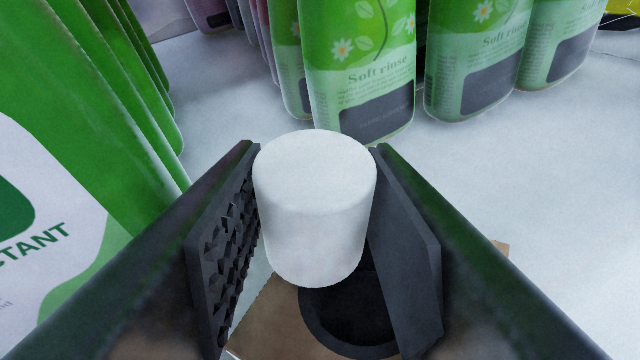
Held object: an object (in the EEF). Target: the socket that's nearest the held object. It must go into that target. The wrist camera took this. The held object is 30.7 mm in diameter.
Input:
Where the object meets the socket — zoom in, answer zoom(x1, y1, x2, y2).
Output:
zoom(170, 10, 520, 360)
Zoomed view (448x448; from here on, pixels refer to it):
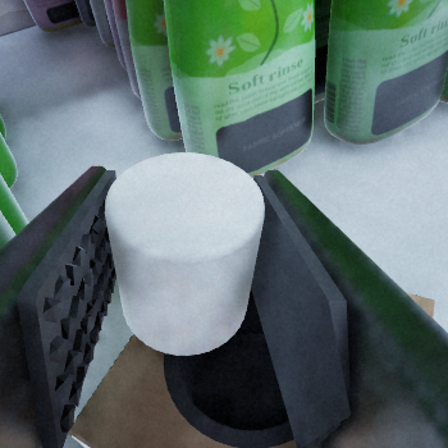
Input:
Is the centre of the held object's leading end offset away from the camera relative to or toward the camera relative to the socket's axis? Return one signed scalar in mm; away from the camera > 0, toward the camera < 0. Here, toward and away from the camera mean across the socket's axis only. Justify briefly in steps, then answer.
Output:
Leading end at [184, 298], socket at [247, 352]
Gap along the axis ≈ 4.0 mm
Pushed straight in, it lands at [187, 307]
Its miss has a component of 57.1 px away from the camera
Scale that way ≈ 3.71 px/mm
Offset = 57.1 / 3.71 = 15.4 mm
=> 15.4
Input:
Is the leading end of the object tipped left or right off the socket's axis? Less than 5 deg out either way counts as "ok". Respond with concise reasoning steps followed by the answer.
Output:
Leading end at [184, 298]
30 mm back along its center line: [185, 210]
If it were straight, that would be at [156, 210]
The difference has a component of 27.3 px right
At about 5.15 px/mm, that's 27.3 / 5.15 = 5.3 mm
Its rear end leans asin(5.3 / 30) = 10° that way, so its leading end points left
=> left
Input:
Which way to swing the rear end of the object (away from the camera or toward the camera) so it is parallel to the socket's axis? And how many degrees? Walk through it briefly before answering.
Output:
If it were straight, the object would be seen about 36° from end-on
It's seen about 33° from end-on
Its rear end leans 36 - 33 = 3° toward the camera, so its leading end points away from the camera
=> away, 3 deg
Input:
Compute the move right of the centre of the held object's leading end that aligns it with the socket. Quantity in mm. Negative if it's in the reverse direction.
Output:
11.4
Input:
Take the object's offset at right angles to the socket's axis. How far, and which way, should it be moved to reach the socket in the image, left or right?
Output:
11.4 mm right
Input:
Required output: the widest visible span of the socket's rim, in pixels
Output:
146 px
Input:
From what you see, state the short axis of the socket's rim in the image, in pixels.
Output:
137 px
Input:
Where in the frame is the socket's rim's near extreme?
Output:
[269, 428]
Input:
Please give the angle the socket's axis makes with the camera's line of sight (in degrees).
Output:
27 deg
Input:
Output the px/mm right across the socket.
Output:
4.4
